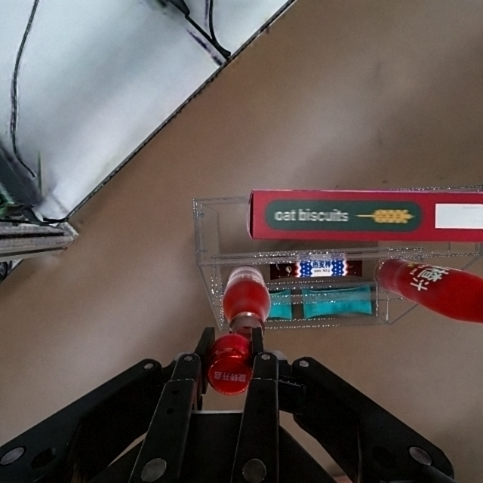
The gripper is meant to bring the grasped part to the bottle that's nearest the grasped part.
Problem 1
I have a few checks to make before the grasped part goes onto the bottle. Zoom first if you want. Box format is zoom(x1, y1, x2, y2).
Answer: zoom(170, 300, 290, 420)
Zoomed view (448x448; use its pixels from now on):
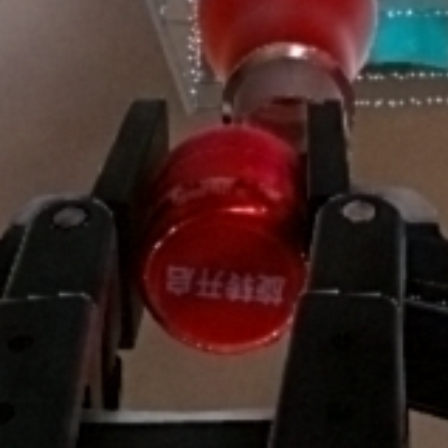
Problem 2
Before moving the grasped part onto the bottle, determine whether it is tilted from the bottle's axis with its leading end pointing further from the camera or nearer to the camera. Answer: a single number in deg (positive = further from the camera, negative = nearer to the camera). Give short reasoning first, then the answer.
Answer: If it were straight, the grasped part would be seen about 32° from end-on
It's seen about 38° from end-on
Its rear end leans 38 - 32 = 6° further from the camera, so its leading end points nearer to the camera
Answer: -6
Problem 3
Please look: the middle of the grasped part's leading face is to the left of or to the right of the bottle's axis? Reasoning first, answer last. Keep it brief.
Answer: Leading end at [232, 196], bottle at [289, 153]
Gap along the axis ≈ 14.6 mm
Pushed straight on, it lands at [237, 151]
Its miss has a component of 51.8 px to the left
Scale that way ≈ 5.2 px/mm
Offset = 51.8 / 5.2 = 10.0 mm
Answer: Left
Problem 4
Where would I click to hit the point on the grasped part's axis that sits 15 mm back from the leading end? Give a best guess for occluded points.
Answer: [227, 263]
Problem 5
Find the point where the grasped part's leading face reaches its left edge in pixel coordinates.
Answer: [151, 193]
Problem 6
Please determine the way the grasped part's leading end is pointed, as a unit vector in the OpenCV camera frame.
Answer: [0.01, -0.17, 0.99]
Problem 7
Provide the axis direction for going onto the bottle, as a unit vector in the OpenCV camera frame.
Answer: [0.02, -0.07, 1.00]
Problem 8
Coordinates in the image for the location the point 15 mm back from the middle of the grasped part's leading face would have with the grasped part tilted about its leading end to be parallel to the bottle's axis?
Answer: [226, 254]
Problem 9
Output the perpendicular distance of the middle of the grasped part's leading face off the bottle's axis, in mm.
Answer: 10.0 mm
